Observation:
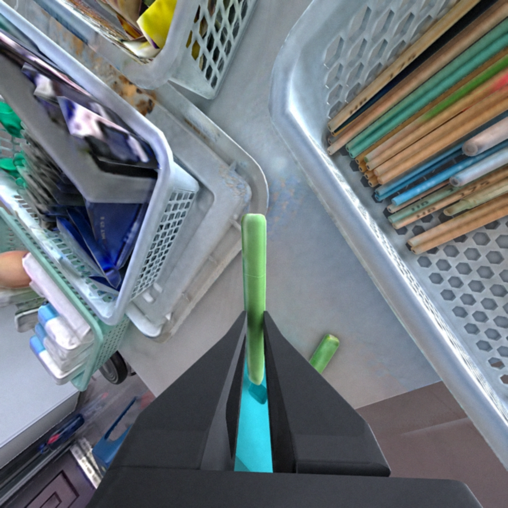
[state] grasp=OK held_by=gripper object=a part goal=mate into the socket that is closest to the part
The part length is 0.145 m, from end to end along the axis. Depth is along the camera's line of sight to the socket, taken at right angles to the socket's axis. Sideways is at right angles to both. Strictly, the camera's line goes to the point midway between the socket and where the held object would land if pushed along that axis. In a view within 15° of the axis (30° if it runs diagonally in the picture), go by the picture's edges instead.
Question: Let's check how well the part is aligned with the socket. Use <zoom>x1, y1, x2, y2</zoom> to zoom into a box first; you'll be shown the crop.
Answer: <zoom>210, 330, 320, 440</zoom>
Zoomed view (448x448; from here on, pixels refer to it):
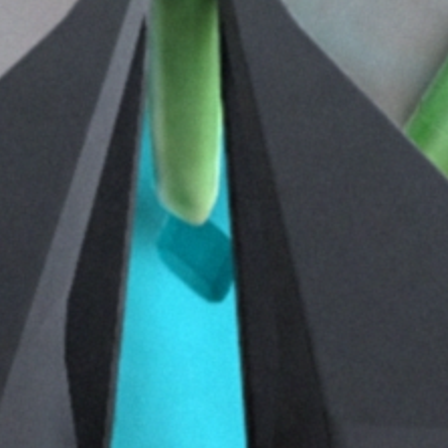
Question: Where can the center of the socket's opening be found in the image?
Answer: (197, 250)
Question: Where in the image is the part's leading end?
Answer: (185, 199)
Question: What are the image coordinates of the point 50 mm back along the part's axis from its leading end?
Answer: (183, 30)
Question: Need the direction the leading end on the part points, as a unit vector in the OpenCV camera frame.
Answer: [0.01, 0.94, 0.34]
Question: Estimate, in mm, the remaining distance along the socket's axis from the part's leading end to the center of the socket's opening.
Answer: 18 mm
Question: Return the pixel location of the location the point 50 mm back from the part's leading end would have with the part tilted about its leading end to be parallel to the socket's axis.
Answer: (258, 37)
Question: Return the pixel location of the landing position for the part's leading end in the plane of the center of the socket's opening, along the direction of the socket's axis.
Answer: (163, 249)
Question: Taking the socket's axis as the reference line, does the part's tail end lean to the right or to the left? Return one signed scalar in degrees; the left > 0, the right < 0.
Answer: 15
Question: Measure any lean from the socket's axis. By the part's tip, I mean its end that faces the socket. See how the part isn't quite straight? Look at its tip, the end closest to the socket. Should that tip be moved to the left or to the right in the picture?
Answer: Left
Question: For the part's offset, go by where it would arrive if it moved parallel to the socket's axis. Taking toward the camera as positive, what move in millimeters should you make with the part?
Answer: -5 mm
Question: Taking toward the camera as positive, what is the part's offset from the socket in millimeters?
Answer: 5 mm
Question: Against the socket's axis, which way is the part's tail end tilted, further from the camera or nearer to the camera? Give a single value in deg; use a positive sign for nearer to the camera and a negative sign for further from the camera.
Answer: 8
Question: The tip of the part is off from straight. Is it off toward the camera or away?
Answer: away
